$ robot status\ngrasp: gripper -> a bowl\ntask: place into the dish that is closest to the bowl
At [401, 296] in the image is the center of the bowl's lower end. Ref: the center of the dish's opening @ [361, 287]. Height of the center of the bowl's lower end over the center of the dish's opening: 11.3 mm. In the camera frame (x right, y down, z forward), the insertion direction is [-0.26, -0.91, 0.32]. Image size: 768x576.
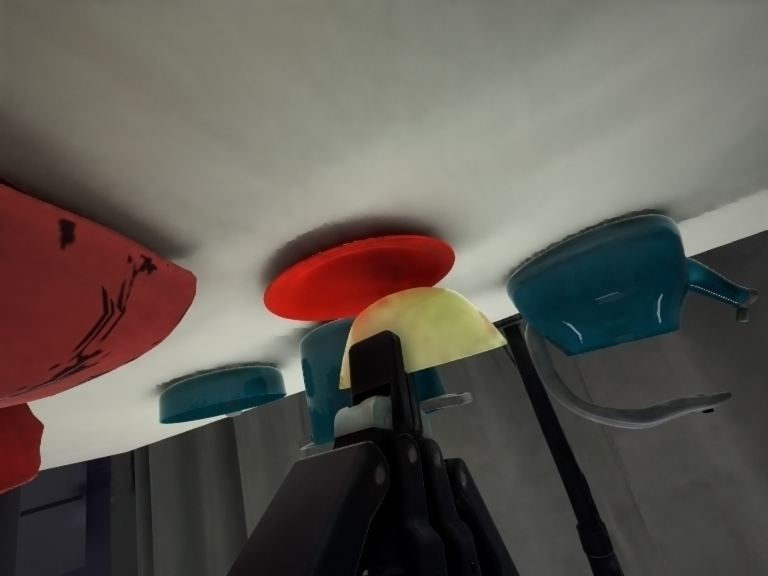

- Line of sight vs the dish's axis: 70 degrees

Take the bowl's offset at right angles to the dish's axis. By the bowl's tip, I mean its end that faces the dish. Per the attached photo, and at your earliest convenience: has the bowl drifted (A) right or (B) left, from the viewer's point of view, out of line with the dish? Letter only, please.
A
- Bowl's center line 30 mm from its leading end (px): [418, 354]
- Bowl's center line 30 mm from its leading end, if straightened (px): [419, 353]
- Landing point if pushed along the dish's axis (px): [395, 276]
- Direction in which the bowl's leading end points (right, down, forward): [-0.26, -0.94, 0.22]

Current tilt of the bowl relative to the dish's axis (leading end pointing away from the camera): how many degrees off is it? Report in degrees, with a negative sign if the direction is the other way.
-6

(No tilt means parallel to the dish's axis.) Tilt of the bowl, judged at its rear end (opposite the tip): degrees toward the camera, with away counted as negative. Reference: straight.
-6°

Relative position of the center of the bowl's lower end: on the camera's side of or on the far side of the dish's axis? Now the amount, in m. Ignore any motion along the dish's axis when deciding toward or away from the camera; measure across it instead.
Camera's side, 0.001 m
